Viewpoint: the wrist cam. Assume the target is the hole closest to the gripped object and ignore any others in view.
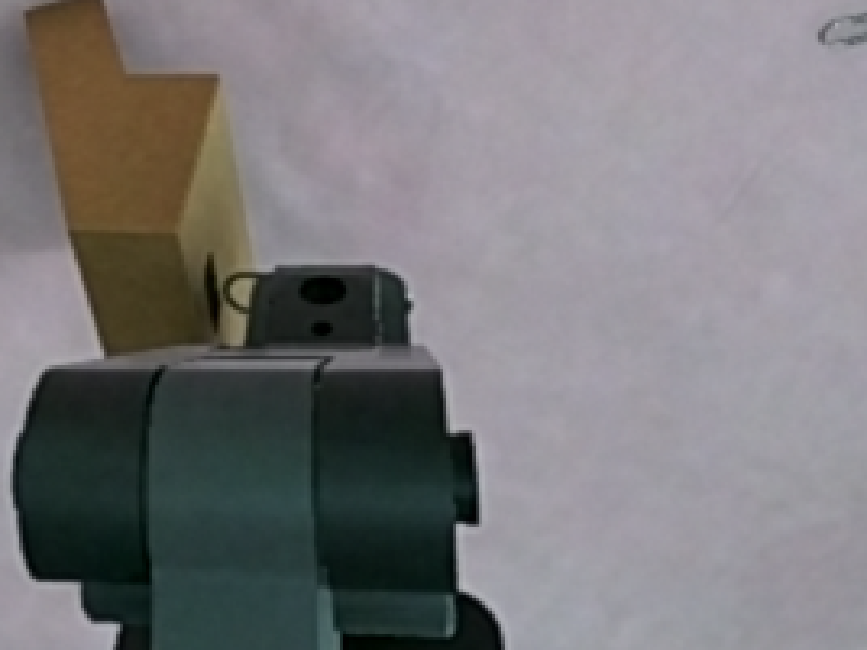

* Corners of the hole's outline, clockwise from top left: (210, 246), (222, 307), (215, 339), (202, 278)
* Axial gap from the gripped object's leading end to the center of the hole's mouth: 1.1 mm
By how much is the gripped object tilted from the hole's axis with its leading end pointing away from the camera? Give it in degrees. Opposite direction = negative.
0
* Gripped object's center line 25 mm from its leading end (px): (389, 300)
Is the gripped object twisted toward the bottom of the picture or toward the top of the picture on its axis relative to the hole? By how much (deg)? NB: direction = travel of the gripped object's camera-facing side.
Can't tell exactly from this view: probably between 25° up and 4° down. A closer look or another angle would help.
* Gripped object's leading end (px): (223, 292)
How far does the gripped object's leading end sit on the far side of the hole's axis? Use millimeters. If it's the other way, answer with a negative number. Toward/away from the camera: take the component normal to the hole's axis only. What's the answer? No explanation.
2.1
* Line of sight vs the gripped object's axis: 77°
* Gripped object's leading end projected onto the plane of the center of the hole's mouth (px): (216, 291)
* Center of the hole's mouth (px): (212, 293)
